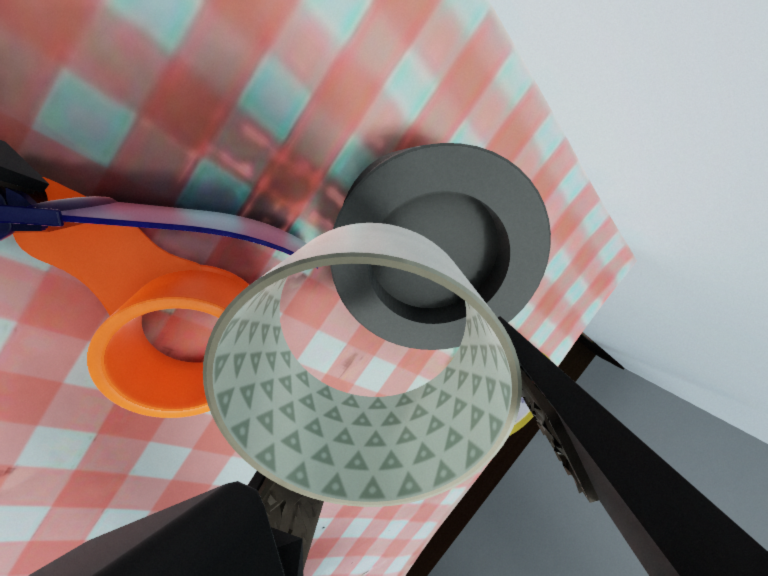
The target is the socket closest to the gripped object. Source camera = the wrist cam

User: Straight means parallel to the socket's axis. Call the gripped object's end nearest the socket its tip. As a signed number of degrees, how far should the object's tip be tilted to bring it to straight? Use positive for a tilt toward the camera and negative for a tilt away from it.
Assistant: +5.9°
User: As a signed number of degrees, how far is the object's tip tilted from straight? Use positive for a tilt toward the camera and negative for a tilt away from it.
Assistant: -5.9°
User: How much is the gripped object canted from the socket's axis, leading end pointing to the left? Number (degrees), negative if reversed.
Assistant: 1.0
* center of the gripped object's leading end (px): (372, 323)
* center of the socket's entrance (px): (437, 265)
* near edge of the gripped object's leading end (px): (352, 224)
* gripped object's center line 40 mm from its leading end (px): (362, 394)
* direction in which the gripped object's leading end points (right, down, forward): [0.03, -0.36, 0.93]
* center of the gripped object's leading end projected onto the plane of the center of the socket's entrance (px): (378, 266)
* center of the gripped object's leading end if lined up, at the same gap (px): (459, 321)
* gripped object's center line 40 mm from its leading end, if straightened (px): (363, 405)
